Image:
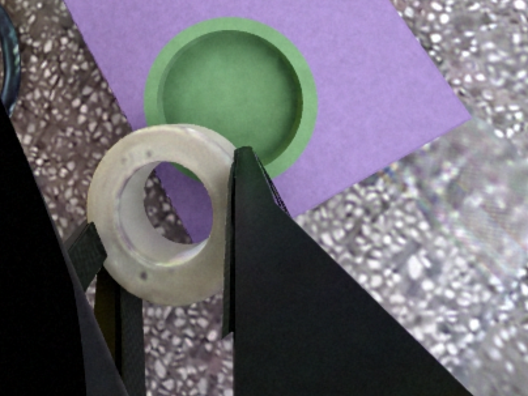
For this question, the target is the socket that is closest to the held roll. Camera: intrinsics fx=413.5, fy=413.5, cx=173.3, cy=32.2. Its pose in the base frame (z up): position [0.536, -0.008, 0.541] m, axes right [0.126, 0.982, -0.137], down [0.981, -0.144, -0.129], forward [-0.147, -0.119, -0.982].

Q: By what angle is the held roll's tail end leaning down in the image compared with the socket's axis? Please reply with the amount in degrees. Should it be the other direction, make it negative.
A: -4
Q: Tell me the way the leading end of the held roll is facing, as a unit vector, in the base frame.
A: [0.08, 0.15, -0.98]
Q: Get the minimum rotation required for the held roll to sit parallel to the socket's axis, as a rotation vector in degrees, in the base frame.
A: [-9, 5, 0]
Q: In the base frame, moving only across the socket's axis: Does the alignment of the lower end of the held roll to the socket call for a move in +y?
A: Yes
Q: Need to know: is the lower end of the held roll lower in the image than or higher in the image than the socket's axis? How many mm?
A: Lower, 27.3 mm
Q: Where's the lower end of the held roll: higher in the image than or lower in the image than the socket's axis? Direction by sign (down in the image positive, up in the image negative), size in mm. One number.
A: +27.3
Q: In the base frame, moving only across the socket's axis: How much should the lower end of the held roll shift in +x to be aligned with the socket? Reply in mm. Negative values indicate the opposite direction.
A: -25.5
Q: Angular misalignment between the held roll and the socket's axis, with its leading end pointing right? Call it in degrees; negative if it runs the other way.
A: +9
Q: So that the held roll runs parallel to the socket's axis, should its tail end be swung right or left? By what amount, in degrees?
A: Right, 9°
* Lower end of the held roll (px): (183, 198)
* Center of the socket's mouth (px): (228, 100)
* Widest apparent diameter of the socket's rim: 147 px
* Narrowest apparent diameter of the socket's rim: 143 px
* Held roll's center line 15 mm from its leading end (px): (167, 210)
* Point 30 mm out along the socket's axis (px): (227, 104)
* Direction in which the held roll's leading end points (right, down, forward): [0.30, 0.19, 0.94]
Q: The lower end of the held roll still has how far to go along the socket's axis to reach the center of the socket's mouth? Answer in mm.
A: Unclear when looking along the axis: about 2 to 16 mm. A side view would settle it.
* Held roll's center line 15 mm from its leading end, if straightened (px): (176, 214)
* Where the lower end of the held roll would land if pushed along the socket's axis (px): (187, 190)
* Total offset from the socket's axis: 30.2 mm
